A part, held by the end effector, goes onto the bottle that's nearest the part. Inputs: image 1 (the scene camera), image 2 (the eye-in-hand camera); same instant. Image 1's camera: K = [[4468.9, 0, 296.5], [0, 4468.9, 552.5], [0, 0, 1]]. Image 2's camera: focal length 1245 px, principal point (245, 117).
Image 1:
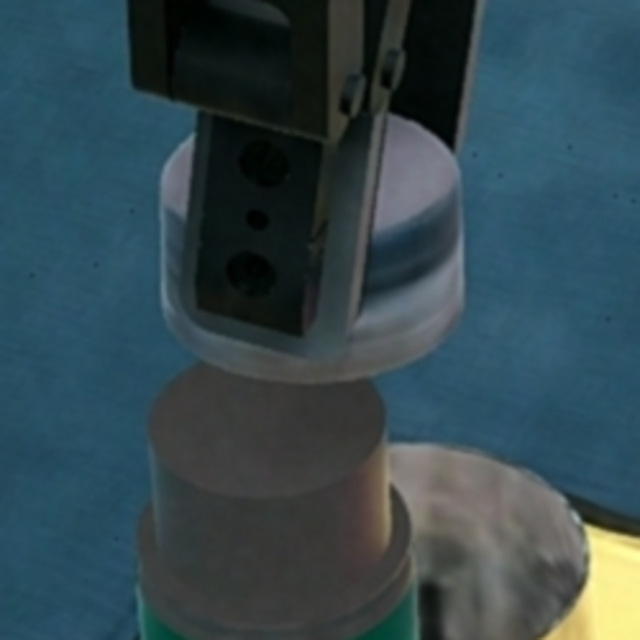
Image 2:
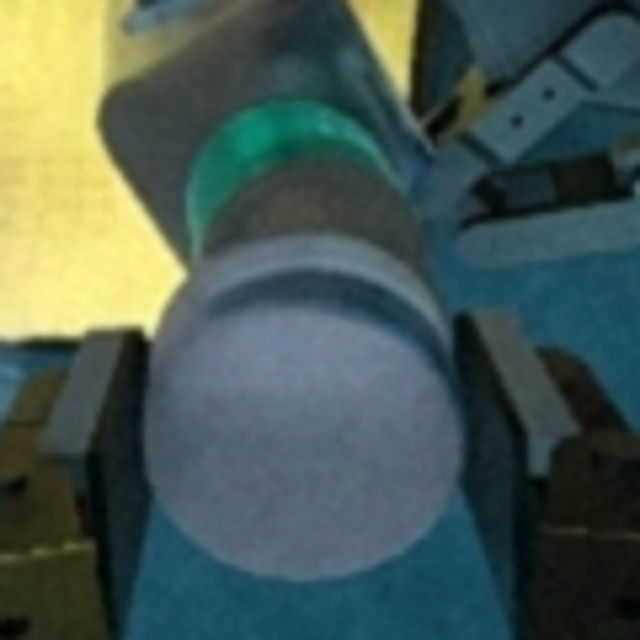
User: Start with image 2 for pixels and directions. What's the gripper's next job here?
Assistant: Tilt the part's tail end 6° right, pivoting on its leading end. Move the part 6.3 mm right and 6.3 mm farther from the camera. Then guide it straight on.
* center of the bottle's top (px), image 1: (266, 419)
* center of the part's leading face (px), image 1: (313, 305)
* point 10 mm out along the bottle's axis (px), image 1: (262, 360)
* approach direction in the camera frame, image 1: [0.05, 0.76, 0.65]
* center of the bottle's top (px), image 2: (340, 337)
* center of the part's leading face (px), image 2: (300, 362)
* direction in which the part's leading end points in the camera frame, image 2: [0.02, -0.33, 0.94]
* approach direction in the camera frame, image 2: [-0.09, -0.31, 0.95]
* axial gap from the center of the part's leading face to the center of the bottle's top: 14.3 mm
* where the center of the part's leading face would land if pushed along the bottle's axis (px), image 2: (286, 313)
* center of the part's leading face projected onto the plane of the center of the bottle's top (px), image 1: (318, 391)
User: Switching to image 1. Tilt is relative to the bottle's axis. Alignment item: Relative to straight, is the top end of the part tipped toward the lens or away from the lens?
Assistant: The top end is tipped 6° away from the lens.
